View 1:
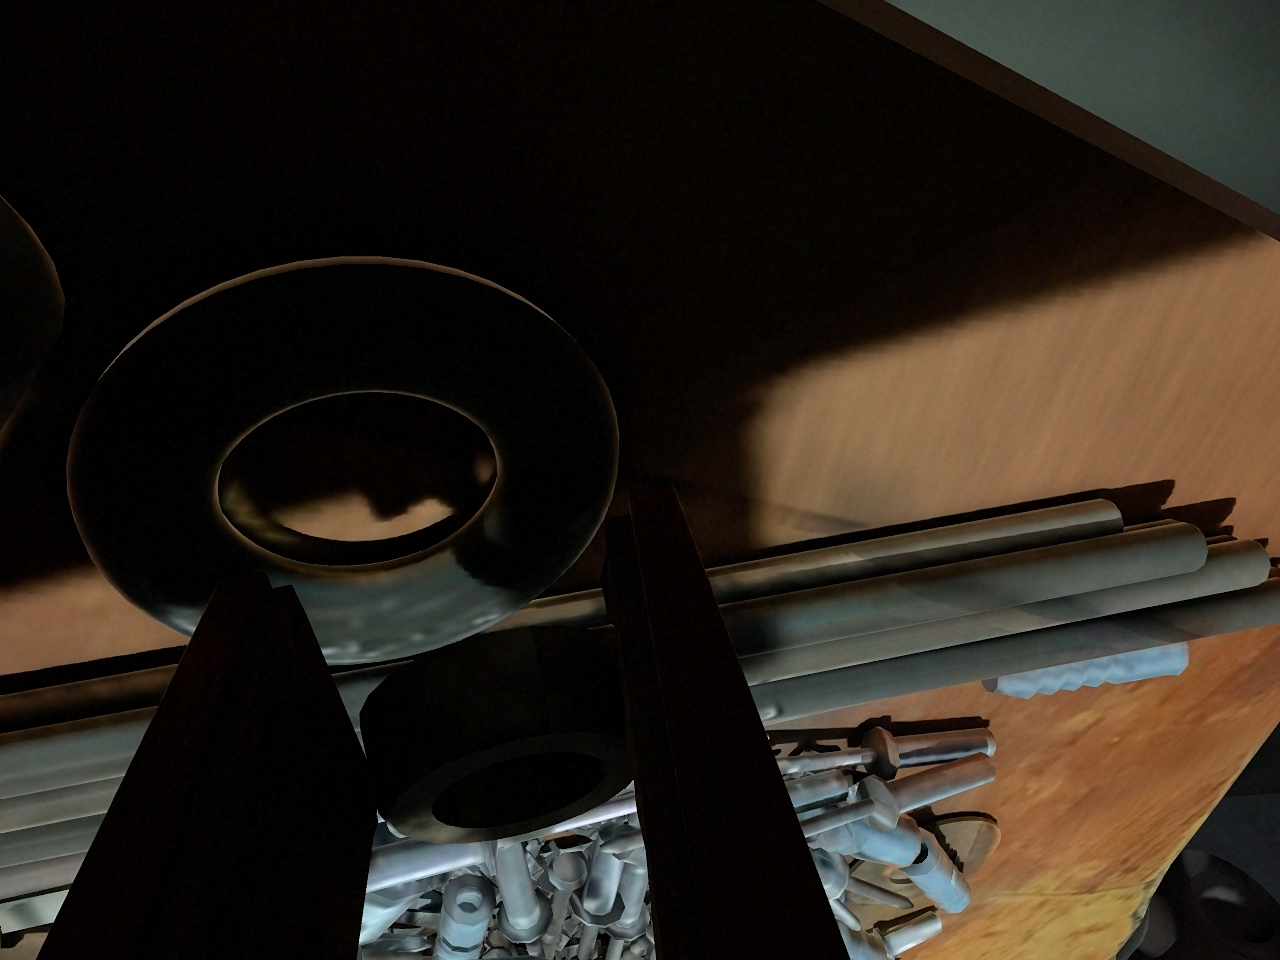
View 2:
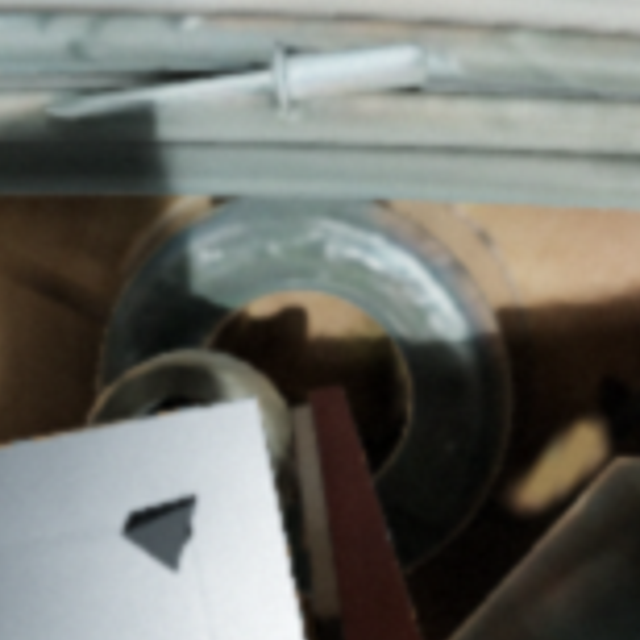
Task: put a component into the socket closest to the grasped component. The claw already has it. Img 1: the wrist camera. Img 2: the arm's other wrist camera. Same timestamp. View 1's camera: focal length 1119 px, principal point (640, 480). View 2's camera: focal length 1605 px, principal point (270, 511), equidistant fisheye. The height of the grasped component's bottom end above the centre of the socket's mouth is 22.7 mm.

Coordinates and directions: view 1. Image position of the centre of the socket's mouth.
(367, 521)
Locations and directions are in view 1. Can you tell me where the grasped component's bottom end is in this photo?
(499, 697)
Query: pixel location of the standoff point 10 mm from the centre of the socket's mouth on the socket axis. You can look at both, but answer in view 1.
(377, 602)
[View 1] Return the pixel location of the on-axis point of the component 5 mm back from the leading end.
(511, 753)
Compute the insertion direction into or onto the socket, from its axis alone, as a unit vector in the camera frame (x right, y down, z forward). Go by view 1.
[-0.26, -0.70, 0.67]
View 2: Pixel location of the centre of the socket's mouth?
(298, 405)
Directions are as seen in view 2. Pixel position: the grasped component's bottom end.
(194, 454)
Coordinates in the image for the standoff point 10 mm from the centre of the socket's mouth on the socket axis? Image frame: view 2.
(288, 425)
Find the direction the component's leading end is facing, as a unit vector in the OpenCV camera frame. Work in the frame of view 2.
[0.14, -0.14, 0.98]
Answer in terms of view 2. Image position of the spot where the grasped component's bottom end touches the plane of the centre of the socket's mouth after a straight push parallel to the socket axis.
(226, 408)
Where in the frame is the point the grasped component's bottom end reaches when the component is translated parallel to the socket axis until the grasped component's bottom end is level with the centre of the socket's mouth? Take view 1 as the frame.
(458, 503)
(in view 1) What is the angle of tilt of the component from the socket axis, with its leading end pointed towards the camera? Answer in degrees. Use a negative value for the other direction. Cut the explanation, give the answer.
8
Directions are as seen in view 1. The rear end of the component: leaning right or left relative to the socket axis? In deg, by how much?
Right, 1 degree
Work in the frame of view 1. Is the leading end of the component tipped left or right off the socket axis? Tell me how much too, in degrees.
Left, 1 degree
